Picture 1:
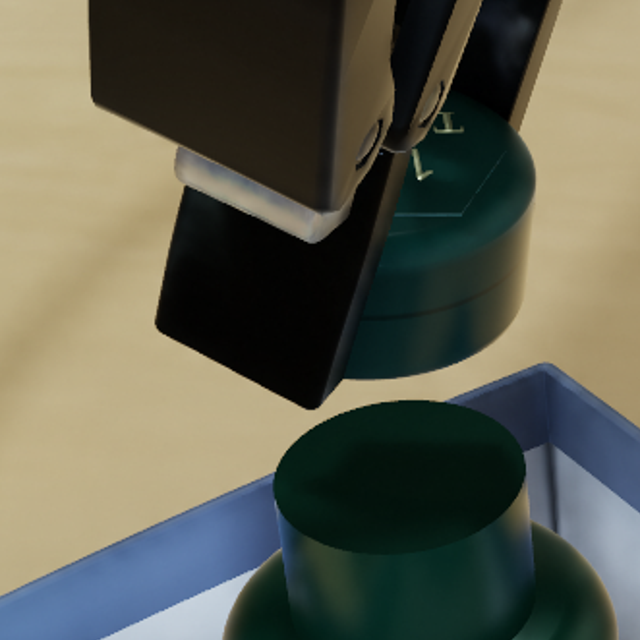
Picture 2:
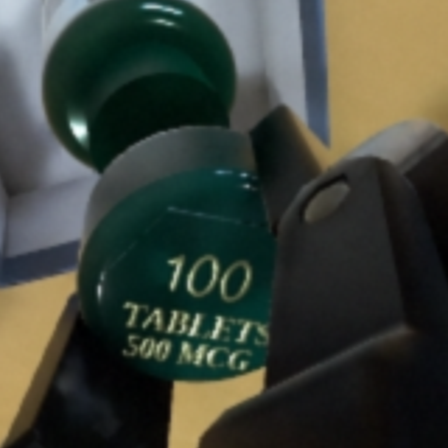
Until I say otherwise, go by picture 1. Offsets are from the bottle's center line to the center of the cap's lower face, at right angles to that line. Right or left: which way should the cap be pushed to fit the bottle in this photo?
It should be pushed to the right.
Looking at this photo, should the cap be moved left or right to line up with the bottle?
It should be moved right.
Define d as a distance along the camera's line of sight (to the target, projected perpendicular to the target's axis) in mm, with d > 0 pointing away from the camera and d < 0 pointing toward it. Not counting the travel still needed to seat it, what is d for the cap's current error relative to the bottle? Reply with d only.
3
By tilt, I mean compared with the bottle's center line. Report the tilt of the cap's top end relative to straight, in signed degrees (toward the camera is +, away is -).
+2°
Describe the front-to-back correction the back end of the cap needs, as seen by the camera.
Leaning away from the camera
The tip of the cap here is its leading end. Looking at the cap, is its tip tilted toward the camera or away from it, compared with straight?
away
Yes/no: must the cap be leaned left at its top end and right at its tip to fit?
yes
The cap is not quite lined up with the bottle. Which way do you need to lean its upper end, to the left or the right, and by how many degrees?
To the left, 8°
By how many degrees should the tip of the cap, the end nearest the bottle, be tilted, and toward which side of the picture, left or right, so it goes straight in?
8° to the right
